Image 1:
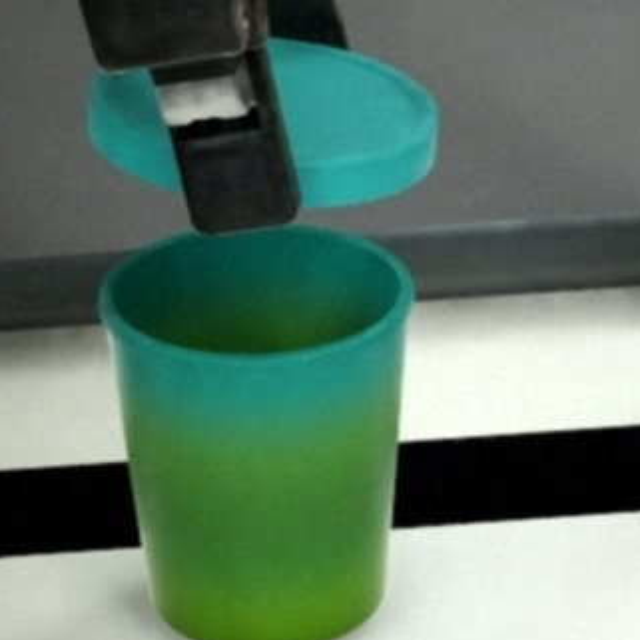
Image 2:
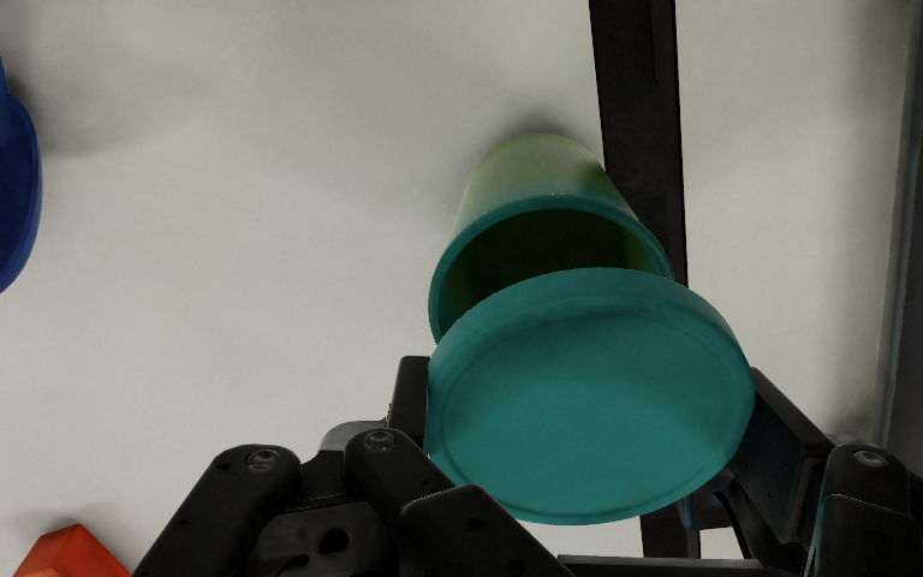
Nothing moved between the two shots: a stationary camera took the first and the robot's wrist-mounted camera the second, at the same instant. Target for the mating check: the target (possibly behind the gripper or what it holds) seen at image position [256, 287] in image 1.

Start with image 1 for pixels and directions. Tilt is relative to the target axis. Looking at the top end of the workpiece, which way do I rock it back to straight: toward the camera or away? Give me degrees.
Toward the camera, 2°

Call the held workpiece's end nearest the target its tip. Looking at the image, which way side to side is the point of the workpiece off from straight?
Left

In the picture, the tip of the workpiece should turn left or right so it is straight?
right

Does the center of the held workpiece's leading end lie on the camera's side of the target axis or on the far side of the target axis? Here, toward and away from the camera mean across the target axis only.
far side

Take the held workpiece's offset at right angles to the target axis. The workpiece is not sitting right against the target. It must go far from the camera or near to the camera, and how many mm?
Near to the camera, by 4 mm.
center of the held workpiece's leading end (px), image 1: [262, 140]
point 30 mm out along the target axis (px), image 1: [251, 157]
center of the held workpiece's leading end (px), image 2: [580, 396]
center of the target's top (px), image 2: [551, 313]
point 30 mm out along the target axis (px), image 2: [560, 383]
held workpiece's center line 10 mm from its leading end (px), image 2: [586, 429]
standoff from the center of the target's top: 32 mm
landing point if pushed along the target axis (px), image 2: [567, 319]
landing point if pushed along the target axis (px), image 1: [267, 278]
